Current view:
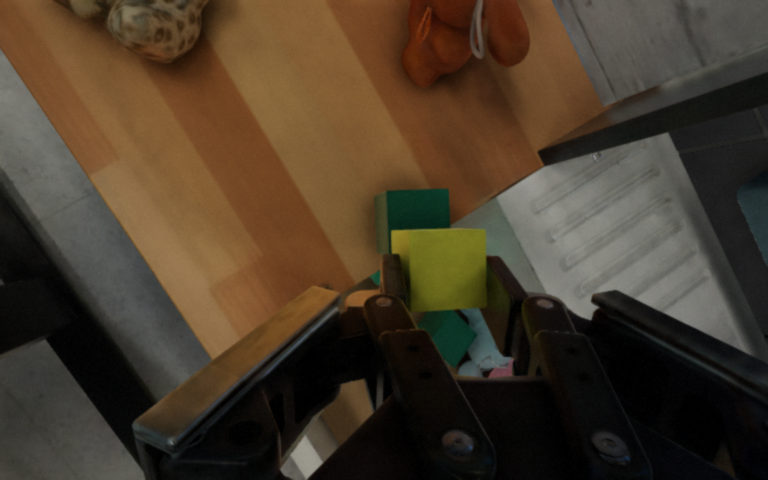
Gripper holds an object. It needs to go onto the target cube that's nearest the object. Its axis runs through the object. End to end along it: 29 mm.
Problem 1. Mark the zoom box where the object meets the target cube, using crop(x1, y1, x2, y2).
crop(270, 120, 510, 360)
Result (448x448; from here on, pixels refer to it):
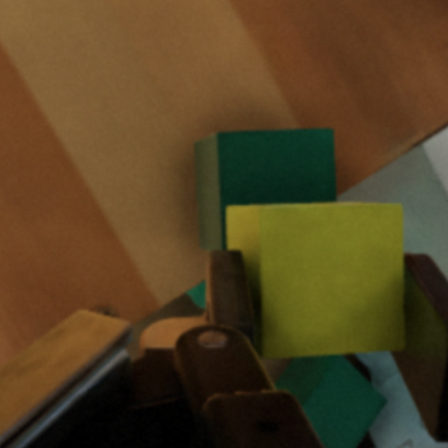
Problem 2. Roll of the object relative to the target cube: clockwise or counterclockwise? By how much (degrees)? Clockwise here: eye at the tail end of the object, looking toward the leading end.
clockwise, 1.4 deg
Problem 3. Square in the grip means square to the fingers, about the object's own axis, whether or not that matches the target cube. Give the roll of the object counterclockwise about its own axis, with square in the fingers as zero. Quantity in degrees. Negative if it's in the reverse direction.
2.4
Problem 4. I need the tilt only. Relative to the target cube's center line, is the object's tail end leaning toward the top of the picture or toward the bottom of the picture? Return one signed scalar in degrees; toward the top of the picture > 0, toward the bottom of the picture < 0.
-1.1
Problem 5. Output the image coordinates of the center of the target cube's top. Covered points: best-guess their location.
(279, 190)
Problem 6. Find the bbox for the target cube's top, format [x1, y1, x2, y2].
[216, 126, 340, 256]
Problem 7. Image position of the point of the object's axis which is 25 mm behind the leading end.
(326, 278)
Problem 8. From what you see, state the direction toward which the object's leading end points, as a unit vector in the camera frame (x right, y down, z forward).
[-0.20, -0.04, 0.98]
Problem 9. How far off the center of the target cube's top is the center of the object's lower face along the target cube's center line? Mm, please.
8.3 mm
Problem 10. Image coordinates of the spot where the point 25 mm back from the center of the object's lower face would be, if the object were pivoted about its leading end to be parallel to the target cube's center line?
(328, 276)
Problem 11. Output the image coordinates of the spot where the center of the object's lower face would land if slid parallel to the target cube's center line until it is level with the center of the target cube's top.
(278, 264)
